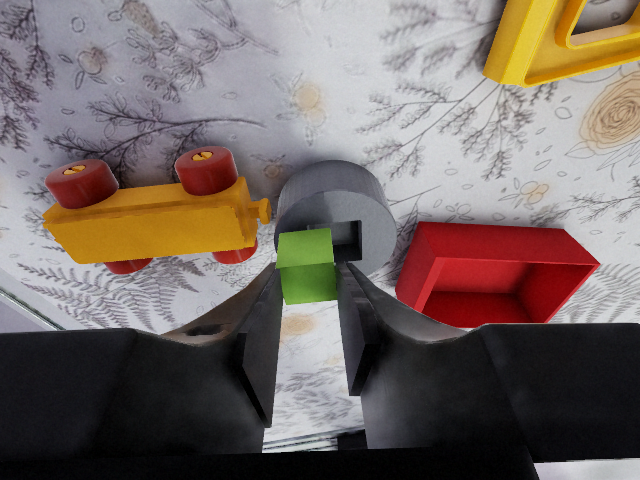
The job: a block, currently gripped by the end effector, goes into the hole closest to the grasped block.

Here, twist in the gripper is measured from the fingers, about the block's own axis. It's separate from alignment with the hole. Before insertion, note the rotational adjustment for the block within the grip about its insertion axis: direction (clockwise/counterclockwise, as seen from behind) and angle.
Clockwise, 7°
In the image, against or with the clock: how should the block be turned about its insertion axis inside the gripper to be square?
with the clock
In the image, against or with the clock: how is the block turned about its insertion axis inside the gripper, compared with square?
against the clock
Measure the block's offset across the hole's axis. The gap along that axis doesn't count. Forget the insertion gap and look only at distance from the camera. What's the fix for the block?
Move it away from the camera.
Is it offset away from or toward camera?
Toward
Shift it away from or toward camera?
Away
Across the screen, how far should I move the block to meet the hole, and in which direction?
14.4 mm to the right
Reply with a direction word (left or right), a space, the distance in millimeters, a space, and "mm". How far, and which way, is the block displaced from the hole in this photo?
left 14.4 mm
